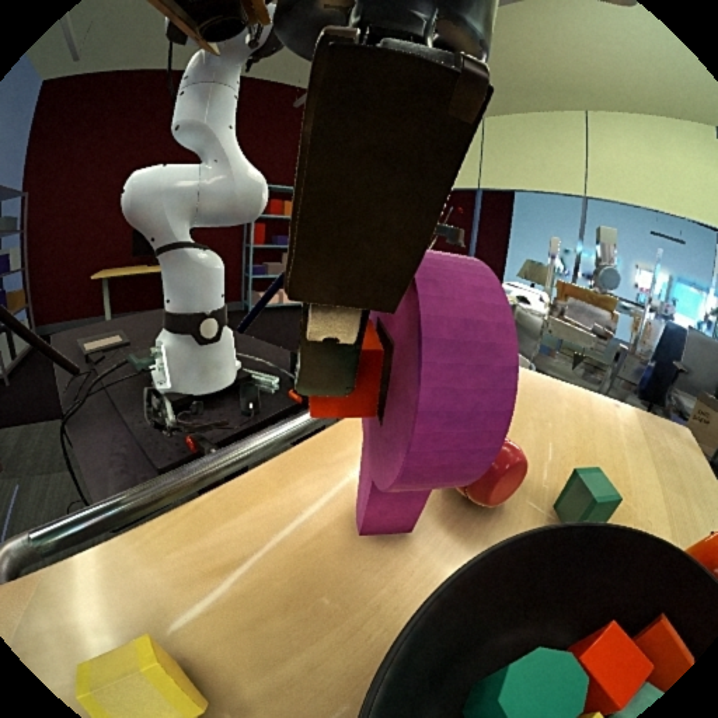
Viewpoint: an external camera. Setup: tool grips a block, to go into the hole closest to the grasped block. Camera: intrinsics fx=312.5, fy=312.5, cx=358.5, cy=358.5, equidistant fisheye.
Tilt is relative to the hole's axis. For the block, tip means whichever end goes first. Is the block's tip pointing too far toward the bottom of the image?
No

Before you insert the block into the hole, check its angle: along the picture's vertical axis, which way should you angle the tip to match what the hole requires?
Down

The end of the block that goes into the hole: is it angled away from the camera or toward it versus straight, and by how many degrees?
Toward the camera, 2°

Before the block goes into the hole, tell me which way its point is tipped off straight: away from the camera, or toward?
Toward

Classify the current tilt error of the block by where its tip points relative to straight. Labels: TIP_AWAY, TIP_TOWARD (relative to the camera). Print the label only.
TIP_TOWARD
